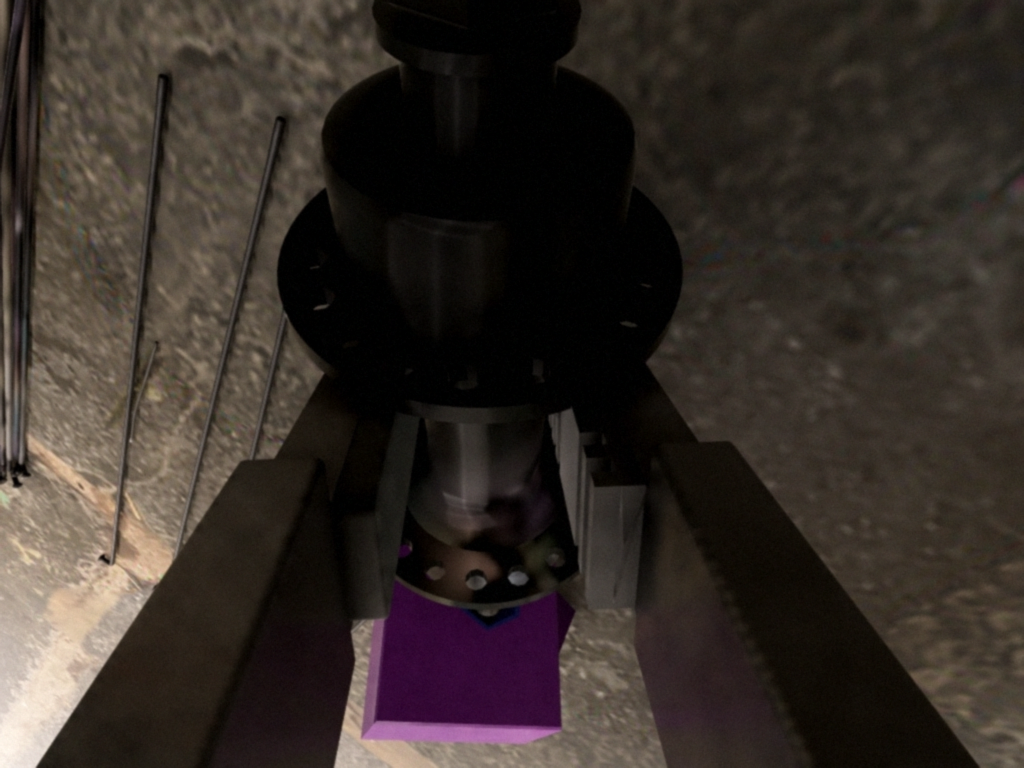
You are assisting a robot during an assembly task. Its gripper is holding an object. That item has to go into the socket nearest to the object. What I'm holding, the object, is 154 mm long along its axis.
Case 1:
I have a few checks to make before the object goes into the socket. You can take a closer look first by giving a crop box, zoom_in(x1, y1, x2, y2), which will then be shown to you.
zoom_in(410, 500, 620, 710)
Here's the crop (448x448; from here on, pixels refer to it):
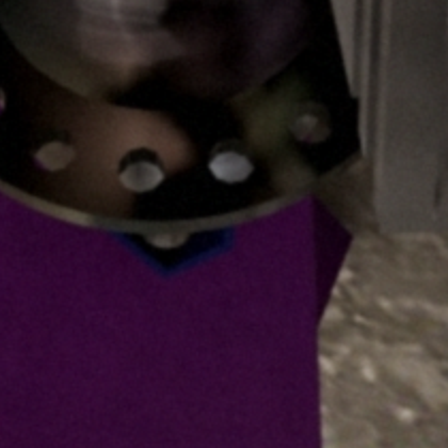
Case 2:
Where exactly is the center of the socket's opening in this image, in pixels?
[172, 200]
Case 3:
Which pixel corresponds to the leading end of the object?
[167, 215]
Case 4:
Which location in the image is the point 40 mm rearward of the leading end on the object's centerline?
[164, 37]
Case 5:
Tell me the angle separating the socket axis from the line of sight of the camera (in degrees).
21°
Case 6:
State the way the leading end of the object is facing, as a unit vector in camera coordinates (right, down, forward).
[-0.02, 0.63, 0.78]
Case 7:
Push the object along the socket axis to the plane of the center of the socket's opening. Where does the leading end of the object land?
[147, 238]
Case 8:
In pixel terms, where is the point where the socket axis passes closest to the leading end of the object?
[193, 175]
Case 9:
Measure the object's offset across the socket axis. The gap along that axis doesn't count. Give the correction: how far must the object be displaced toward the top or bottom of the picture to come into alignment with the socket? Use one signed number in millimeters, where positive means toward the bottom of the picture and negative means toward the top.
-4 mm
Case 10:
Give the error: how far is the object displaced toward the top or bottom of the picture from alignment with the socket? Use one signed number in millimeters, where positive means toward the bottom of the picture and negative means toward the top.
+4 mm
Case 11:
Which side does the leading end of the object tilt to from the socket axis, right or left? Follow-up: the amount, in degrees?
right, 15°
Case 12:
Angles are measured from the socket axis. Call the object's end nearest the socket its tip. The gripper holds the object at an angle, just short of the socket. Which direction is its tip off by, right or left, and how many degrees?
Right, 15 degrees
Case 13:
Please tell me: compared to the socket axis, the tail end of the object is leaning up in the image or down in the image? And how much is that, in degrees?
up, 5°
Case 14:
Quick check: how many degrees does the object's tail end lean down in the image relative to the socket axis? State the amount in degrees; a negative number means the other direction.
-5
